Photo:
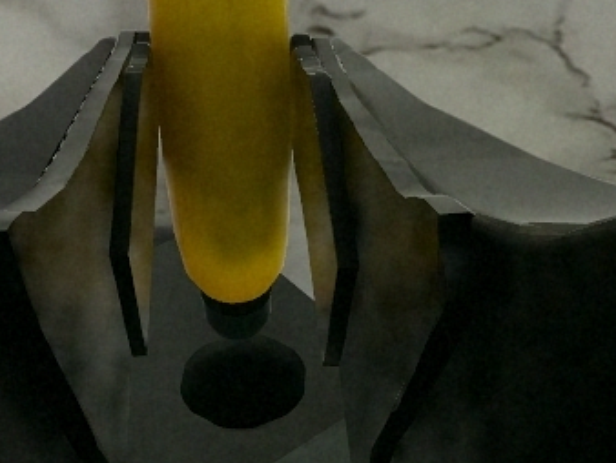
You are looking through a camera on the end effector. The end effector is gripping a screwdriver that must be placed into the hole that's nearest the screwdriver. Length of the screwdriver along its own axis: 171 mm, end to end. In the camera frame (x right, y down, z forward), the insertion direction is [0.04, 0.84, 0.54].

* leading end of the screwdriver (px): [238, 324]
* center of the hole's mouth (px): [243, 378]
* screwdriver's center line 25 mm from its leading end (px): [232, 221]
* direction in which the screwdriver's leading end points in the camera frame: [0.03, 0.79, 0.61]
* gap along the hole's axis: 10.6 mm
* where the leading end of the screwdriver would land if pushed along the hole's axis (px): [241, 366]
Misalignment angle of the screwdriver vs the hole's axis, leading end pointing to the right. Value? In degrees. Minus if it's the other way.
-1
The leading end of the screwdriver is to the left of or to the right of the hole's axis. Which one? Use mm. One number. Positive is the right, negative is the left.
-0.1
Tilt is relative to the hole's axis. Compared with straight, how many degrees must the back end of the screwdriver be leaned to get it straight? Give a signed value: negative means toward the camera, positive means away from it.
+5°
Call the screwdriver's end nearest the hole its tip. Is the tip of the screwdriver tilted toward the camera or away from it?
away
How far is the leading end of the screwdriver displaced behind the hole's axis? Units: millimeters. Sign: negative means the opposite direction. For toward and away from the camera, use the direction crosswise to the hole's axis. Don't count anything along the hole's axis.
3.2
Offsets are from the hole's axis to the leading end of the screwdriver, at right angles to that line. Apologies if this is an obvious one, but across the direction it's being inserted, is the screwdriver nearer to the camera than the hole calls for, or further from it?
further
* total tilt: 5°
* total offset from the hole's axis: 3.2 mm
